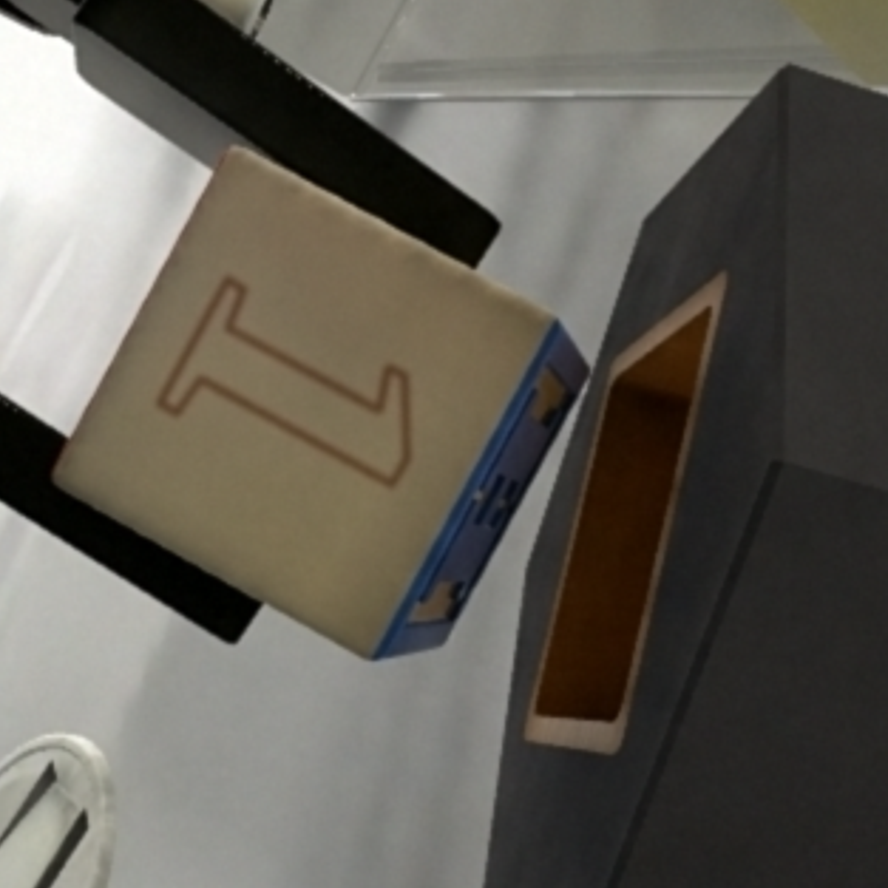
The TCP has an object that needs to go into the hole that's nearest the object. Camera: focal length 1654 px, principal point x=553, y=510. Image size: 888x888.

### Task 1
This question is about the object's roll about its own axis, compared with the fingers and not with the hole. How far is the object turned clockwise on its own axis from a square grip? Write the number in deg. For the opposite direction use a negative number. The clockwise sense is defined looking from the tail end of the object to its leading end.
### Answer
7
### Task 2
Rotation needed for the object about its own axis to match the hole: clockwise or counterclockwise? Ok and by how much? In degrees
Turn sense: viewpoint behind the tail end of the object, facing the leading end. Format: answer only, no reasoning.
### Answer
counterclockwise, 10 degrees
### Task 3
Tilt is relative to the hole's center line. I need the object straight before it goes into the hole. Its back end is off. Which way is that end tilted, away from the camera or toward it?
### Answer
Away from the camera.
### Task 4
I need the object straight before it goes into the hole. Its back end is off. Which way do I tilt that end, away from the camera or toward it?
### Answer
Toward the camera.
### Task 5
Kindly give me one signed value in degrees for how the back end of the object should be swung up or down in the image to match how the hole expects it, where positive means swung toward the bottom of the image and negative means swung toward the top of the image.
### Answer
+13°
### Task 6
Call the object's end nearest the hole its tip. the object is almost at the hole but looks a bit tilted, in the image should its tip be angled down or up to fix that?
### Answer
its tip should be angled up.
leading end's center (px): x=496, y=502
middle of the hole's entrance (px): x=614, y=528
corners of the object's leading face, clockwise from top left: x=565, y=313, x=595, y=368, x=440, y=655, x=374, y=667
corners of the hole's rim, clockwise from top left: x=612, y=379, x=715, y=297, x=618, y=722, x=531, y=719
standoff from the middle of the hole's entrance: 11 mm
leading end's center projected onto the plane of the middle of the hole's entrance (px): x=613, y=533
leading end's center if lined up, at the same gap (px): x=498, y=496
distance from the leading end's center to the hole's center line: 1 mm
